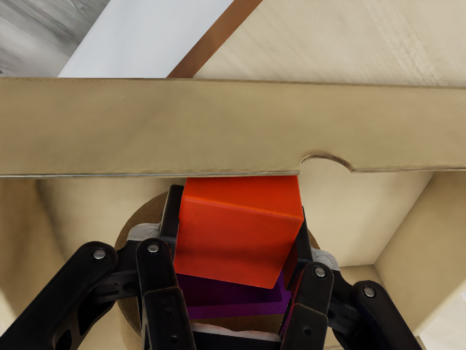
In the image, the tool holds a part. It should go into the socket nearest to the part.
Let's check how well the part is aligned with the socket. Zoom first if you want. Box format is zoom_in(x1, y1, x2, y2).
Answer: zoom_in(110, 140, 320, 350)
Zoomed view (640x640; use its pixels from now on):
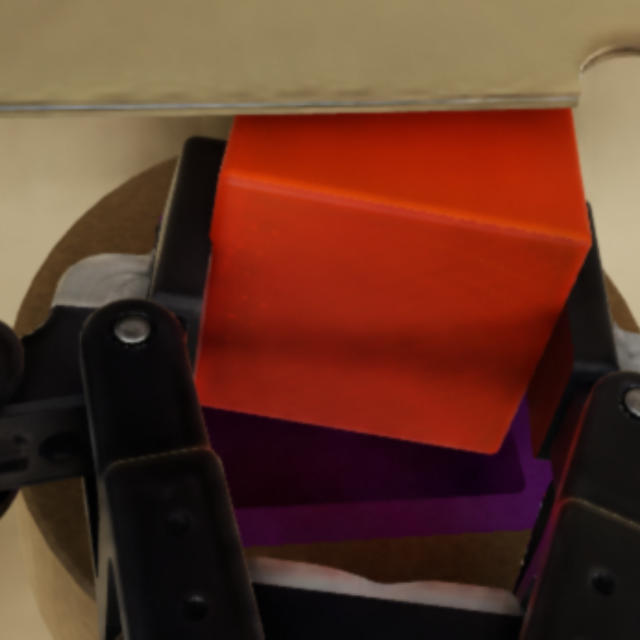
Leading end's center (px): (353, 312)
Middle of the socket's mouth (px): (346, 354)
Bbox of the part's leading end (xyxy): [182, 189, 498, 460]
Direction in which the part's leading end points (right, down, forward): [-0.19, 0.78, 0.60]
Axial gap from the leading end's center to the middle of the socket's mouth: 5.5 mm
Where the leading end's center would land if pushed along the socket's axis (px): (349, 330)
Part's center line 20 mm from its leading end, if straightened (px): (370, 239)
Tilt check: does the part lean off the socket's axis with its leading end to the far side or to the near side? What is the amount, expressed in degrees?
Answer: 5 degrees to the near side
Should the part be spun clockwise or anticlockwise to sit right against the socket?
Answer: anticlockwise
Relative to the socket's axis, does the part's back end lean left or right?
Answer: Right
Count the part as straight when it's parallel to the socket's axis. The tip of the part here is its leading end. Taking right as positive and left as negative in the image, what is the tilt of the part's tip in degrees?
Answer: -2°
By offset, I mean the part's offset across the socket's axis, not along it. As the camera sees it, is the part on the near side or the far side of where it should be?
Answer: the far side
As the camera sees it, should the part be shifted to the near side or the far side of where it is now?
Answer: the near side
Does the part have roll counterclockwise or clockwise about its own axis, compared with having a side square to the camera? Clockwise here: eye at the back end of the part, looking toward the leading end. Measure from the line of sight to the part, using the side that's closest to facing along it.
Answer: Counterclockwise
